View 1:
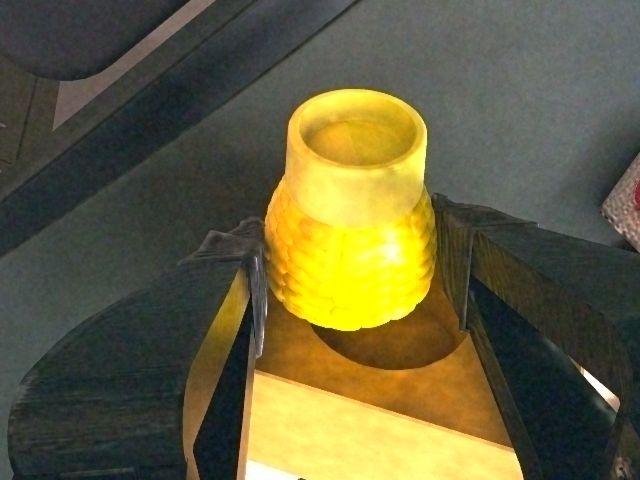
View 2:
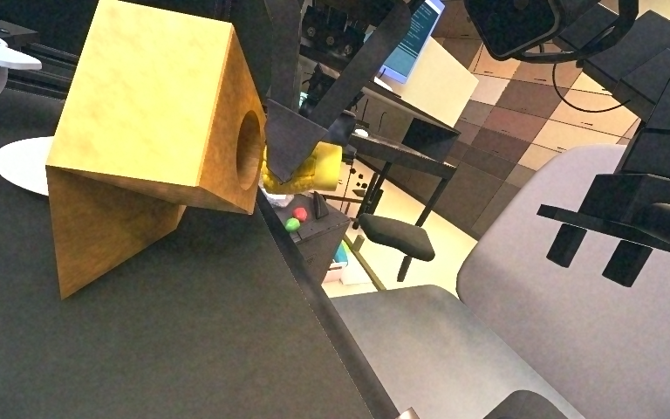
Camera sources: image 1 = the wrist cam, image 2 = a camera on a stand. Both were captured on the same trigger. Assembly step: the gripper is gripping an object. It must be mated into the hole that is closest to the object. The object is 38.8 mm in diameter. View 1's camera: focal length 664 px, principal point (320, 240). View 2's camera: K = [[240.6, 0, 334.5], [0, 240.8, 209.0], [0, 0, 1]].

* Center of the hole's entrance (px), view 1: (387, 297)
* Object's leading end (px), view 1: (347, 265)
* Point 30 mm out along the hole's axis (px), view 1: (402, 203)
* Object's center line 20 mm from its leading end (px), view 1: (352, 201)
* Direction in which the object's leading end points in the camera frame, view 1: [-0.02, 0.69, 0.73]
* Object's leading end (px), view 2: (269, 159)
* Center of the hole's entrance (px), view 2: (250, 151)
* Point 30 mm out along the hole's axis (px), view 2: (308, 160)
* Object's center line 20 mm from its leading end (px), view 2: (305, 164)
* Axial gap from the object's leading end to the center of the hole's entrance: 8.1 mm
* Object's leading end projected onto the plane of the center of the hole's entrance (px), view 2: (254, 156)
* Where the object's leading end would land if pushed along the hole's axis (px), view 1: (345, 288)
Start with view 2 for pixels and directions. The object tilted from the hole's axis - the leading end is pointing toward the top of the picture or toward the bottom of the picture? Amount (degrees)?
1 degree down
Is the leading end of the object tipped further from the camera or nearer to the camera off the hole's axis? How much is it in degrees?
0 degrees
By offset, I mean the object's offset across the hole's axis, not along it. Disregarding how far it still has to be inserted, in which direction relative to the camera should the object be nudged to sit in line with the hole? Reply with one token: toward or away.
toward
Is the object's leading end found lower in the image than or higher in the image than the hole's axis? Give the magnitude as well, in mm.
2.5 mm lower
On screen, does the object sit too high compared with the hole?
No
